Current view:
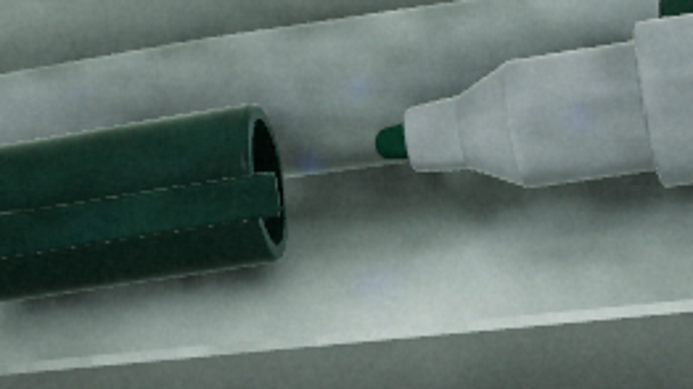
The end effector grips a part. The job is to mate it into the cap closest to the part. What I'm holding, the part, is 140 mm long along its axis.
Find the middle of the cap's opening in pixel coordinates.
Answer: (268, 181)
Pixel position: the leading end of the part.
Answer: (376, 145)
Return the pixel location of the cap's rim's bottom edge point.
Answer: (278, 245)
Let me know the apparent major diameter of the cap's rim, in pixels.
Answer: 128 px
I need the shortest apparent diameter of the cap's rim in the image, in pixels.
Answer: 27 px
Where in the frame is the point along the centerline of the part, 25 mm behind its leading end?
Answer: (602, 111)
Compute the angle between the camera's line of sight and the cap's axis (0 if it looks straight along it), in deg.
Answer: 78 degrees
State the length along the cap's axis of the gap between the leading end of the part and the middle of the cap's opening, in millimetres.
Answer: 12.2 mm
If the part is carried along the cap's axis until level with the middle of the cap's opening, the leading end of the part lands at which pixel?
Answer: (268, 162)
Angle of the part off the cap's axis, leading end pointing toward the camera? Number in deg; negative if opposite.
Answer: -5
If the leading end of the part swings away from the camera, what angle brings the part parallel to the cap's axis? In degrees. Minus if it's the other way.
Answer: -5
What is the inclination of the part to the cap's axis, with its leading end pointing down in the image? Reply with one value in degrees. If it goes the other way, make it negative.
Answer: 0
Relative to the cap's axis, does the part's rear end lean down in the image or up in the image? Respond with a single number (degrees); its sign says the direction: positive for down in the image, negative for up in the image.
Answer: 0
